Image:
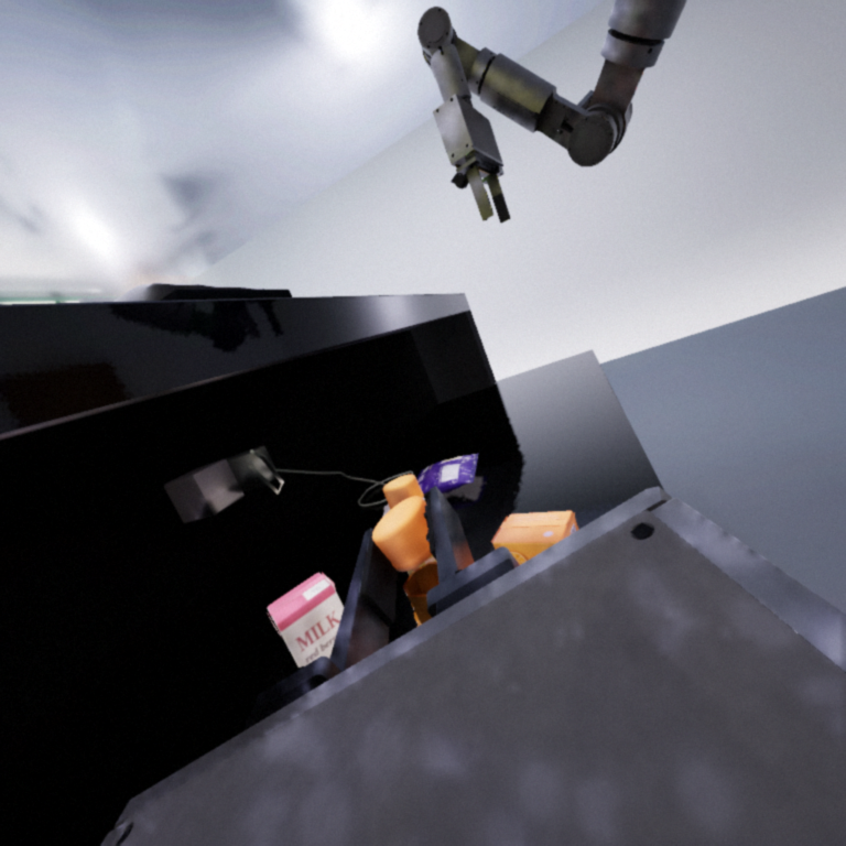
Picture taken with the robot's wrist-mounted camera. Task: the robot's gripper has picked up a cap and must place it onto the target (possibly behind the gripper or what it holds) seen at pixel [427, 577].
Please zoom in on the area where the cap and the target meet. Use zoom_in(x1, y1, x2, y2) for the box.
zoom_in(370, 460, 500, 590)
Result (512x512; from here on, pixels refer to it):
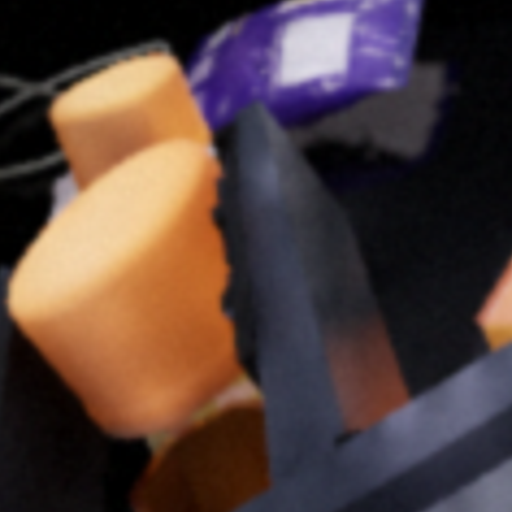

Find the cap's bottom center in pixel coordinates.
(197, 336)

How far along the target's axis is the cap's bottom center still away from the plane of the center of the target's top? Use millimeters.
13.3 mm

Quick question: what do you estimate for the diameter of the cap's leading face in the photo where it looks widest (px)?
260 px

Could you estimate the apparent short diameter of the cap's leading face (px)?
108 px

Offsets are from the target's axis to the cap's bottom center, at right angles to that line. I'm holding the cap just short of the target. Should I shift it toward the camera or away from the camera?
I should shift it toward the camera.

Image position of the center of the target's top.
(227, 462)

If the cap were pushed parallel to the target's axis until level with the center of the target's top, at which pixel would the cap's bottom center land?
(237, 428)

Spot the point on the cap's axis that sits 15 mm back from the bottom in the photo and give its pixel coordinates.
(122, 246)

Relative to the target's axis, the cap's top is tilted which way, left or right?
Left

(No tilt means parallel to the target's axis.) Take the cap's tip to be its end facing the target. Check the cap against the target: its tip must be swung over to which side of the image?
Left

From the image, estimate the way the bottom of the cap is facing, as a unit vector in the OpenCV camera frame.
[0.60, 0.78, 0.19]
